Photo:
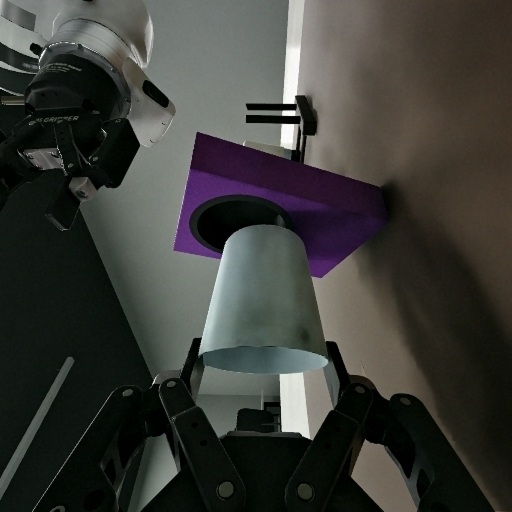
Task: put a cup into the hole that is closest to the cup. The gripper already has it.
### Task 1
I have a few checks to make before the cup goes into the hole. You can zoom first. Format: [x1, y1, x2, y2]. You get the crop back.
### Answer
[90, 150, 360, 420]
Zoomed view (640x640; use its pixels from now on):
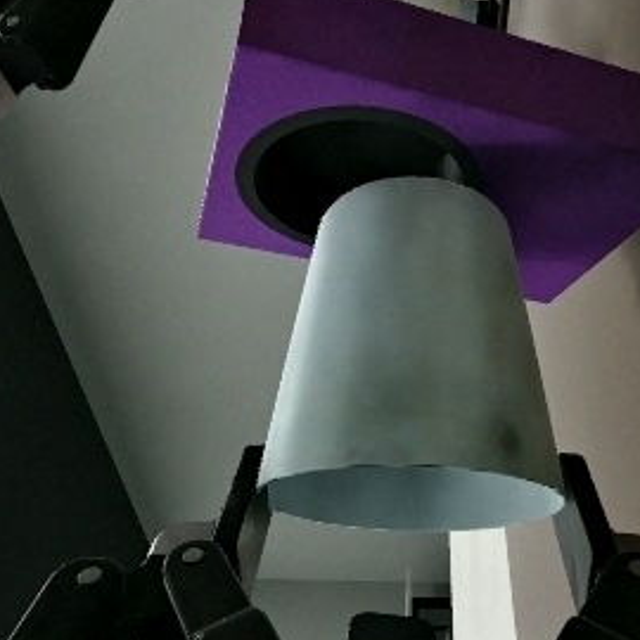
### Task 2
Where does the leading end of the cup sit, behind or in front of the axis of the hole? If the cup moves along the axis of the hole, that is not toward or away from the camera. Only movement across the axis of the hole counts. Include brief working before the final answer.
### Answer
Leading end at (414, 225), hole at (359, 190)
Gap along the axis ≈ 8.1 mm
Pushed straight in, it lands at (414, 204)
Its miss has a component of 11.7 px away from the viewer
Scale that way ≈ 1.88 px/mm
Offset = 11.7 / 1.88 = 6.2 mm
So: Behind
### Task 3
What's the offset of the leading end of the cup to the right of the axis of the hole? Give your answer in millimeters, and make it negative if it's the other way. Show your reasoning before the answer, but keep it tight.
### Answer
Leading end at (414, 225), hole at (359, 190)
Gap along the axis ≈ 8.1 mm
Pushed straight in, it lands at (414, 204)
Its miss has a component of 55.4 px to the right
Scale that way ≈ 3.21 px/mm
Offset = 55.4 / 3.21 = 17.3 mm
So: +17.3
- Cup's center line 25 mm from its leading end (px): (413, 297)
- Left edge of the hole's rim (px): (254, 188)
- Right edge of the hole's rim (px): (463, 193)
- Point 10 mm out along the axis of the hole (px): (358, 217)
